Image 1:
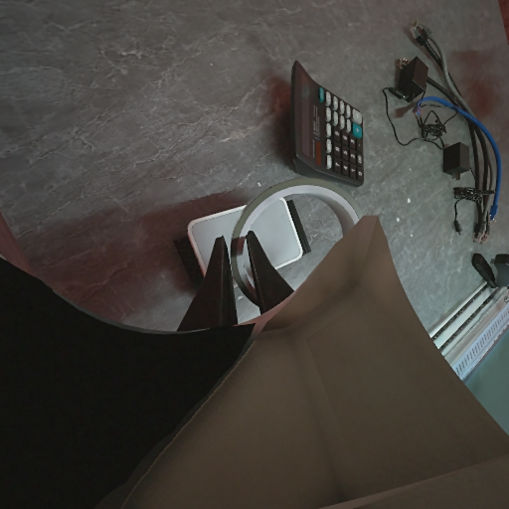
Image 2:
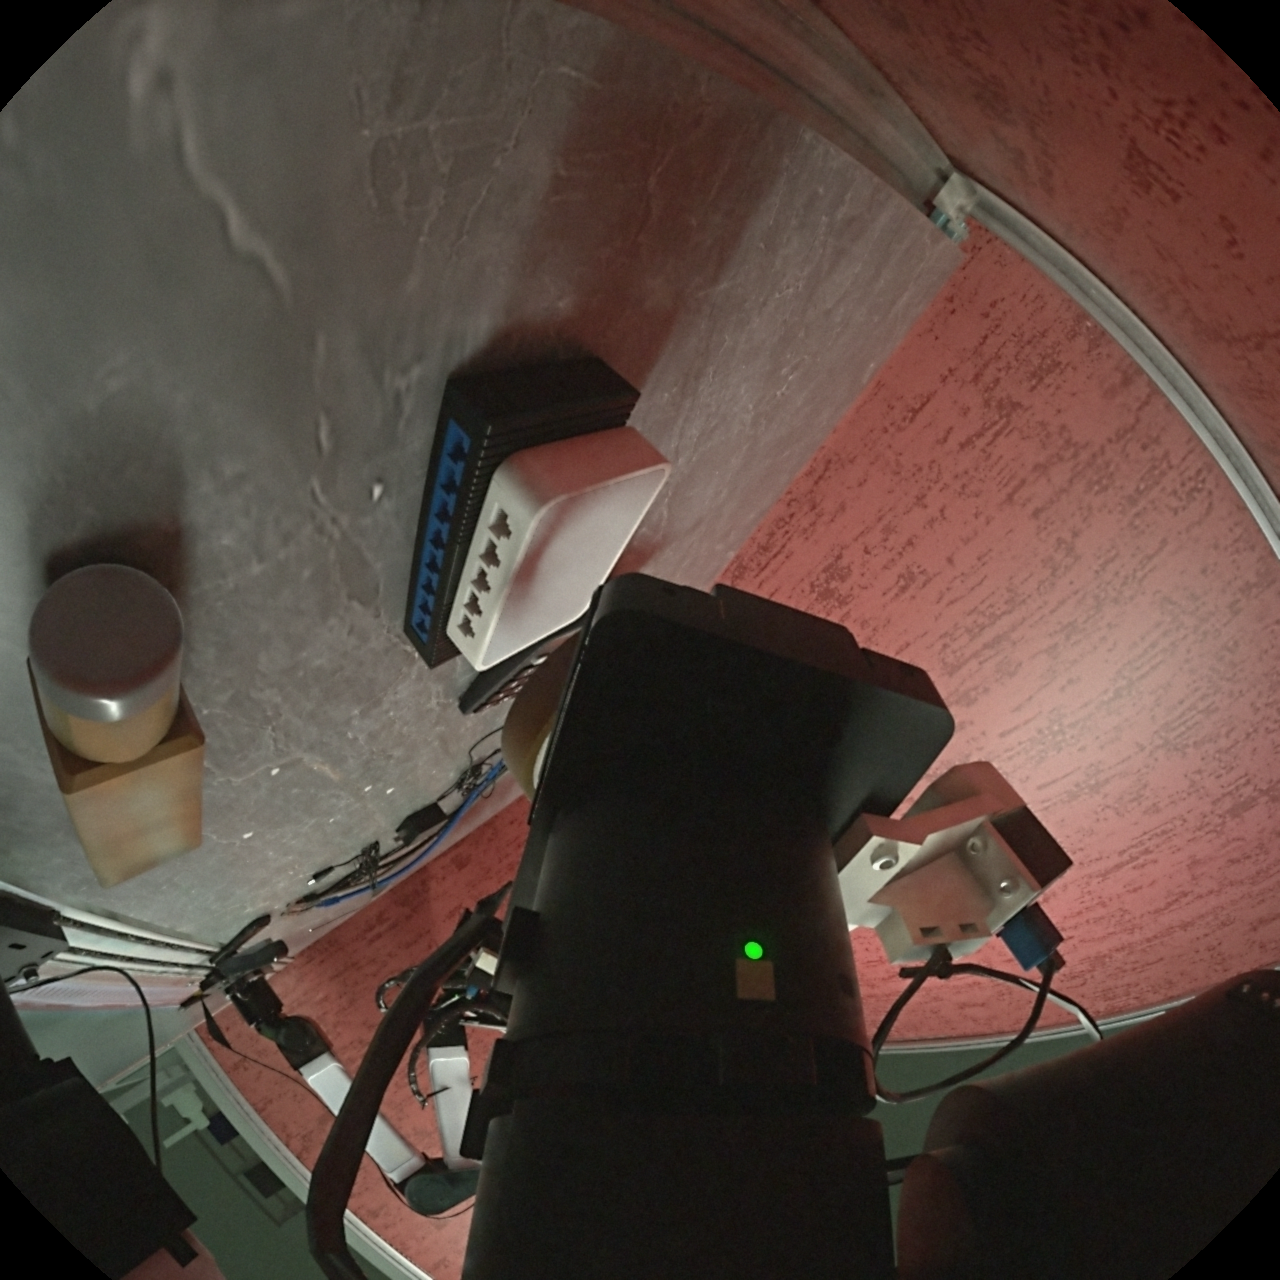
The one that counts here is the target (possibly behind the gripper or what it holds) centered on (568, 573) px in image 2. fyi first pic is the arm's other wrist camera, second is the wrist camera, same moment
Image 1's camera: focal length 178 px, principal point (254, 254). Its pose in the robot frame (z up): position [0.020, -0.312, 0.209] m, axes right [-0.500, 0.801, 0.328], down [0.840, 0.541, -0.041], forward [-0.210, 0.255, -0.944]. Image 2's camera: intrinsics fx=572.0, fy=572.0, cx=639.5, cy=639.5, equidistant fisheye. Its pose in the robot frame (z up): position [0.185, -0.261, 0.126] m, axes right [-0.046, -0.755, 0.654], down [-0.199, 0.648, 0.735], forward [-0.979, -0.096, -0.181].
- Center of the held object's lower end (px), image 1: (293, 248)
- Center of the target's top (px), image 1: (251, 241)
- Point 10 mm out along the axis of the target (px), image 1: (254, 240)
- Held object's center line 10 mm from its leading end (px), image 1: (298, 252)
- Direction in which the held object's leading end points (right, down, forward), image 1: [-0.12, -0.28, 0.95]
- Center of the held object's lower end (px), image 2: (610, 698)
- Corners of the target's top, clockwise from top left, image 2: (541, 500), (681, 458), (585, 616), (471, 678)
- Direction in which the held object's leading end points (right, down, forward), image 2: [-0.59, -0.61, 0.53]
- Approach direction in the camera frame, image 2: [-0.65, -0.73, 0.18]
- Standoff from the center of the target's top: 48 mm
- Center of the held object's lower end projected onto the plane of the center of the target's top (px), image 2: (531, 605)
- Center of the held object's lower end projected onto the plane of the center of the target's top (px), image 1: (267, 252)

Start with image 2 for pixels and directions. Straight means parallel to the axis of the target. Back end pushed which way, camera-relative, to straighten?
Away from the camera.

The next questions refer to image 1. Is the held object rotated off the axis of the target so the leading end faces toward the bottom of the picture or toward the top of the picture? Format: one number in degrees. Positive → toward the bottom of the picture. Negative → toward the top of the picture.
-15

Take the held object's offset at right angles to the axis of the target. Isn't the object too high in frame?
No

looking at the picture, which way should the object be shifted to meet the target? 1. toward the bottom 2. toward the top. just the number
2
